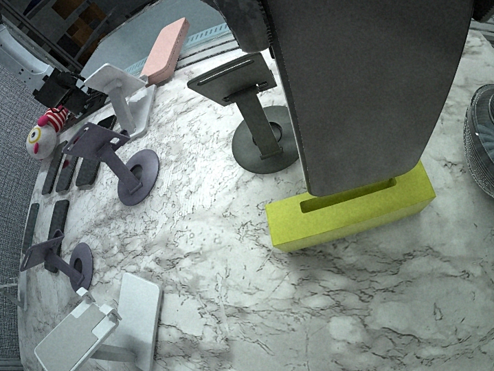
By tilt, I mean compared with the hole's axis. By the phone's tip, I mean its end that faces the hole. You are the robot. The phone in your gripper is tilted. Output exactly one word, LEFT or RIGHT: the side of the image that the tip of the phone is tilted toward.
LEFT
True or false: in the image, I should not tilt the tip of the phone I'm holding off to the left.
True
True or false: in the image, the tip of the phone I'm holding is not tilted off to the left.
False
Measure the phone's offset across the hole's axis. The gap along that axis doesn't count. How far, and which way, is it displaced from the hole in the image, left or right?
8.0 mm right
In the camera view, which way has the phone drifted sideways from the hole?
To the right
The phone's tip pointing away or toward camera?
toward
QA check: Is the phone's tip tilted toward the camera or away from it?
The tip is tilted 6° toward the camera.
